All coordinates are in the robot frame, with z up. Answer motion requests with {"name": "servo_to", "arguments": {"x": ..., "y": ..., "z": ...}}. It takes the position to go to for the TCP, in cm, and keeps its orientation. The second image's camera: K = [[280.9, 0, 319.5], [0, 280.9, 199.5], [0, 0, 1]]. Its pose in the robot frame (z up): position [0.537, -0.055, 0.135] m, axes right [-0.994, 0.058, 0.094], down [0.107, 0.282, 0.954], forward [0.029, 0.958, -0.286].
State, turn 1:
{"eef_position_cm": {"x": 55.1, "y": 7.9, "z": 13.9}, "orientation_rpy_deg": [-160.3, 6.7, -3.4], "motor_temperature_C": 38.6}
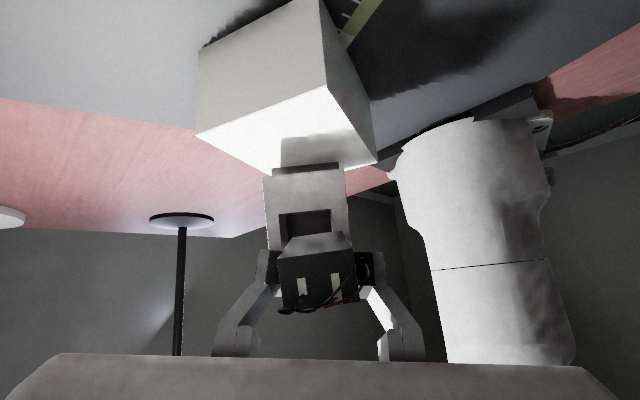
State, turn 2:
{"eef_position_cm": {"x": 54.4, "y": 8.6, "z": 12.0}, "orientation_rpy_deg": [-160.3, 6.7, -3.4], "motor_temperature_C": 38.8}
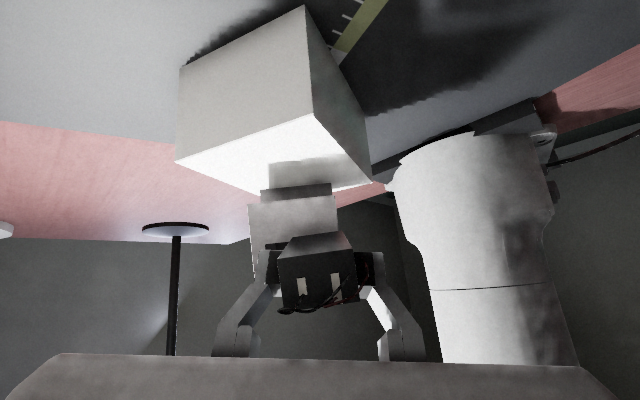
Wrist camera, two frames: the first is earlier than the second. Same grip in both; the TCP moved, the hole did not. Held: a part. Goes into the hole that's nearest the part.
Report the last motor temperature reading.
38.8 C
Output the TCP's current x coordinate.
54.4 cm
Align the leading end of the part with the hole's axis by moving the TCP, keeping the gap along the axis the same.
{"name": "servo_to", "arguments": {"x": 55.9, "y": 8.7, "z": 12.6}}
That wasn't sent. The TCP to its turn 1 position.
{"name": "servo_to", "arguments": {"x": 55.1, "y": 7.9, "z": 13.9}}
